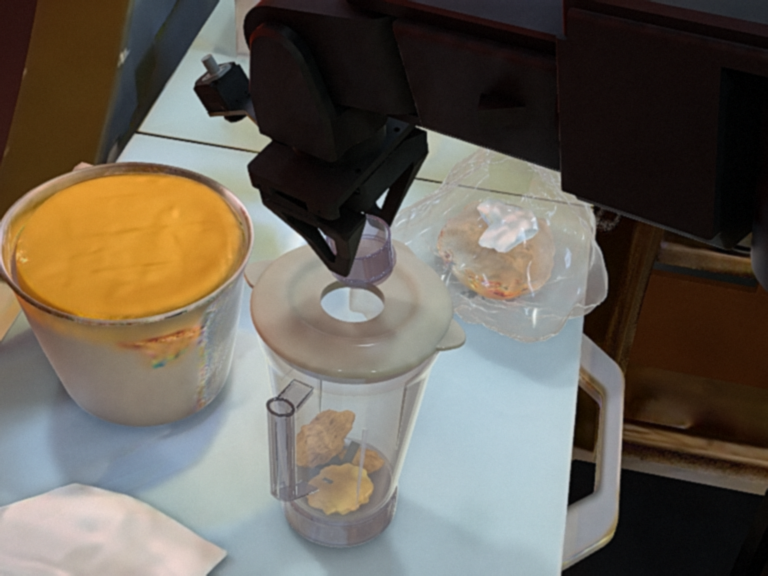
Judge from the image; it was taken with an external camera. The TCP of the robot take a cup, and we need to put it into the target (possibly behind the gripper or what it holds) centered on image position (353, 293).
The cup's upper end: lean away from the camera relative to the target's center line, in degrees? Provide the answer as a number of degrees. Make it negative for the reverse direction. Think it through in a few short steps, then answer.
Bottom at [363, 267]
20 mm back along its center line: [359, 246]
If it were straight, that would be at [365, 244]
The difference has a component of 1.8 px towards the camera
At about 0.95 px/mm, that's 1.8 / 0.95 = 1.9 mm
Its upper end leans asin(1.9 / 20) = 5° that way, so its bottom points away from the camera
Answer: -5

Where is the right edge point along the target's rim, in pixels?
[420, 297]

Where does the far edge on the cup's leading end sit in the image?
[364, 246]

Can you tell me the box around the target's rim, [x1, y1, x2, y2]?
[286, 250, 419, 339]

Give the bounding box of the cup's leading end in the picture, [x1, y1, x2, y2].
[333, 246, 393, 289]

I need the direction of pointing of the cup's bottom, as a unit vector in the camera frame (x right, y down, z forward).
[0.11, 0.69, 0.71]

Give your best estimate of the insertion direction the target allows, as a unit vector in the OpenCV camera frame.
[-0.07, 0.76, 0.65]

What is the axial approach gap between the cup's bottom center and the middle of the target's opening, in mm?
21.8 mm

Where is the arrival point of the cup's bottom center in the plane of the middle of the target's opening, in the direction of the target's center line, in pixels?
[361, 292]
